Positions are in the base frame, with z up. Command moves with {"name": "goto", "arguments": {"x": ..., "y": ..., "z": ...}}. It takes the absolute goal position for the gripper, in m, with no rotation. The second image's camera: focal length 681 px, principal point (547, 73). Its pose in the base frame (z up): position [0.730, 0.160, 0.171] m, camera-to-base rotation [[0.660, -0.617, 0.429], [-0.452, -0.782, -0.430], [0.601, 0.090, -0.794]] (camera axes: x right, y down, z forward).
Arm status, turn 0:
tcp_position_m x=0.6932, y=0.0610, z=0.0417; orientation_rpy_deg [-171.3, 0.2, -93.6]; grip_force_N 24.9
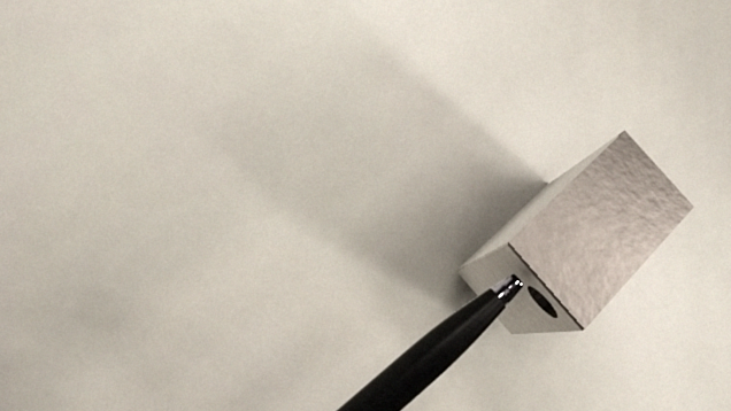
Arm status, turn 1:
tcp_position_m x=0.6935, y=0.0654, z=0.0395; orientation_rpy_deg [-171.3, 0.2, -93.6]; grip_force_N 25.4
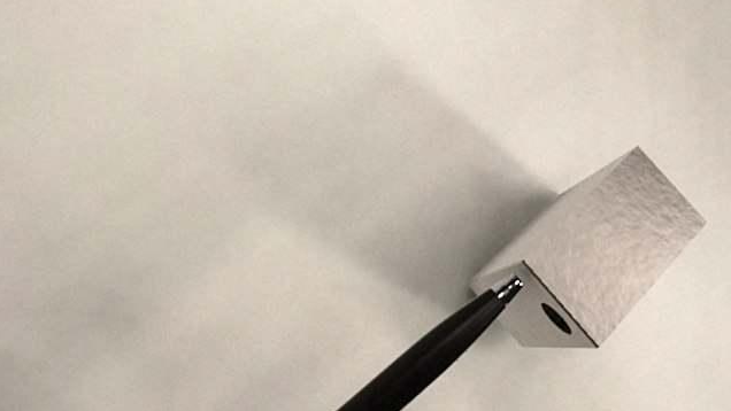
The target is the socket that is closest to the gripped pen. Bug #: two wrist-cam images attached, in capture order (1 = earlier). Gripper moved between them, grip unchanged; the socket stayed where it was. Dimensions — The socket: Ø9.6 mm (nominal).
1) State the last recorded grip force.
25.4 N
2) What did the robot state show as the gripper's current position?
x=0.6935, y=0.0654, z=0.0395
